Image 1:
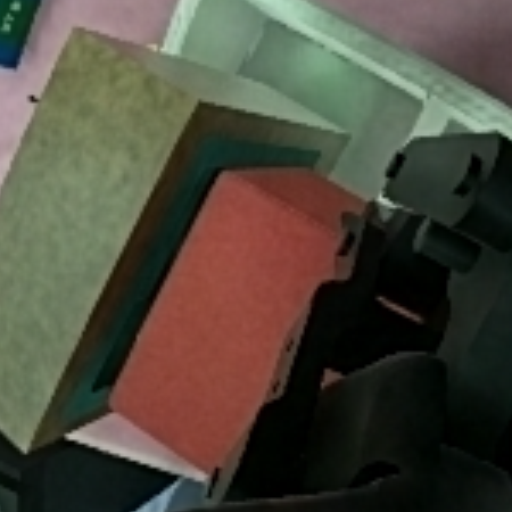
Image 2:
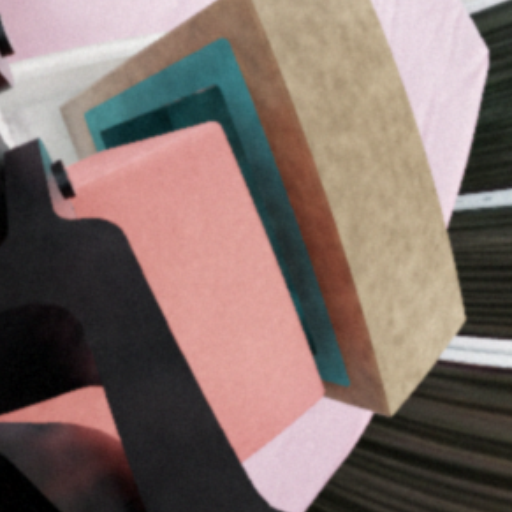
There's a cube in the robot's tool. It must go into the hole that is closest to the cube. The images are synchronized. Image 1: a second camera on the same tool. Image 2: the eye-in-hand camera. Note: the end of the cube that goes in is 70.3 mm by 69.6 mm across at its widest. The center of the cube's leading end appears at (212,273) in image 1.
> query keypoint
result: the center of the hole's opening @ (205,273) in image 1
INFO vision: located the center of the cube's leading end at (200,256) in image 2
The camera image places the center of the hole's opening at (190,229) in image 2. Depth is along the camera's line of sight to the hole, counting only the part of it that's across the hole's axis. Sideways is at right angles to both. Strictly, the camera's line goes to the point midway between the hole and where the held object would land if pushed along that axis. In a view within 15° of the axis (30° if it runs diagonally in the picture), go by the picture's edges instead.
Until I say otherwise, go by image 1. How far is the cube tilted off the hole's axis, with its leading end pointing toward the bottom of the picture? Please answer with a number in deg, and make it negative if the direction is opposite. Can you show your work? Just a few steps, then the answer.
Leading end at (212,273)
20 mm back along its center line: (271,310)
If it were straight, that would be at (269,313)
The difference has a component of 3.8 px toward the top of the picture
At about 3.62 px/mm, that's 3.8 / 3.62 = 1.0 mm
Its tail end leans asin(1.0 / 20) = 3° that way, so its leading end points toward the bottom of the picture
Answer: 3
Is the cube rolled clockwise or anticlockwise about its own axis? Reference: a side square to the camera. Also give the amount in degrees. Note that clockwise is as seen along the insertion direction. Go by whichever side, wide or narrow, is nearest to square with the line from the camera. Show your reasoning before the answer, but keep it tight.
Across its leading end, its midline runs from (163,370) to (268,165)
Square to the camera, that would run from (148,375) to (277,171)
So it's rolled about 19° anticlockwise
Answer: anticlockwise, 19°
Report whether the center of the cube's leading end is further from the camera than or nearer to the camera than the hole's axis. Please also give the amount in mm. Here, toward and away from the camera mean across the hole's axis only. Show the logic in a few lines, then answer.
Image 1: leading end at (212,273), hole at (205,273)
Image 2: leading end at (200,256), hole at (190,229)
Let g be the gap along the axis, d the offset away from image 1's camera, and s the offset downward in image 1
s ≈ -1.3 mm
In image 1 it looks 1.7 mm out along the axis: 0.95 g + 0.32 d = 1.7
In image 2 it looks 7.6 mm across the axis (down is positive): -0.6 d - 0.8 s = 7.6
Solving: g = 5.5 mm, d = -10.9 mm
Answer: nearer, 10.9 mm
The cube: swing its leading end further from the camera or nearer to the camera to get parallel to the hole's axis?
further
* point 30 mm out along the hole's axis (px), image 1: (285,330)
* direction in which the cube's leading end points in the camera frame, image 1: [-0.83, -0.50, 0.25]
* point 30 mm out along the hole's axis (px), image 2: (100,277)
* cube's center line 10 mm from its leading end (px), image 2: (169,274)
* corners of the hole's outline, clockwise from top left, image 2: (99,131), (218,82), (318,356), (173,312)
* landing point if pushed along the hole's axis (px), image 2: (216,247)
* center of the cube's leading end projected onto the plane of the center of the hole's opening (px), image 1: (197,262)
